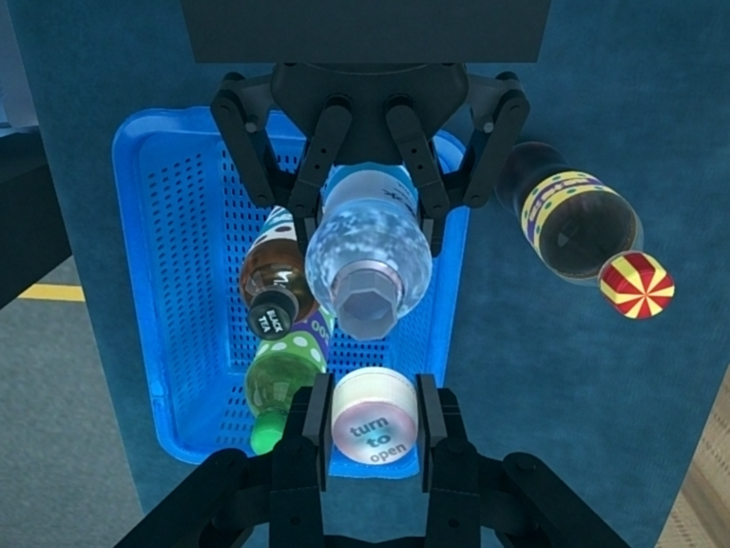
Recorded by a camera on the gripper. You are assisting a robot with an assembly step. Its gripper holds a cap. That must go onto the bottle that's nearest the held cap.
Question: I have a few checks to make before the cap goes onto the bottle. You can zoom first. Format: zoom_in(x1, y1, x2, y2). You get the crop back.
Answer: zoom_in(220, 240, 480, 500)
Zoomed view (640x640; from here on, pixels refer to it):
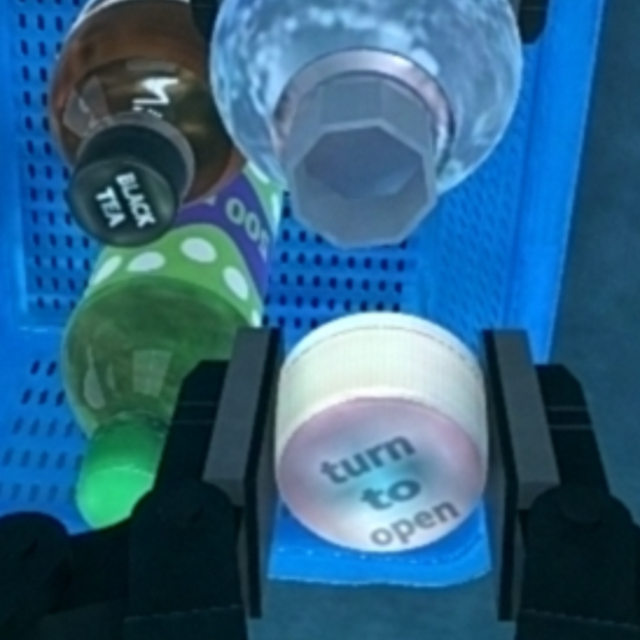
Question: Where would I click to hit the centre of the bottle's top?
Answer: (361, 185)
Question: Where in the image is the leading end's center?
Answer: (381, 396)
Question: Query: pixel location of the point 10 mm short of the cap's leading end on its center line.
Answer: (380, 443)
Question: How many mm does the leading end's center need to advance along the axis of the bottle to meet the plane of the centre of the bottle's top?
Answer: 29.1 mm
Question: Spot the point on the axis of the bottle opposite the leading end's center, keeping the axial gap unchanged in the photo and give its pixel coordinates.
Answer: (357, 291)
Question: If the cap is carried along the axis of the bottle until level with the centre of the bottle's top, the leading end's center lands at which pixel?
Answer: (381, 281)
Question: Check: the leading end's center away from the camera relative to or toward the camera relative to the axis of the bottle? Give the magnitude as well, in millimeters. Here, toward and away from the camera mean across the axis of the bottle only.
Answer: 18.9 mm away
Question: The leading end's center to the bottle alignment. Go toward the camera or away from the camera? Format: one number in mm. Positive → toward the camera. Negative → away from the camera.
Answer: 18.9
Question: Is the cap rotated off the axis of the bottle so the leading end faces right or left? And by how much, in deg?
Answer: 0.1° right
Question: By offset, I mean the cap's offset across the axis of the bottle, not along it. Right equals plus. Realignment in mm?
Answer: -3.6 mm
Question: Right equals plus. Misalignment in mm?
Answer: 3.6 mm
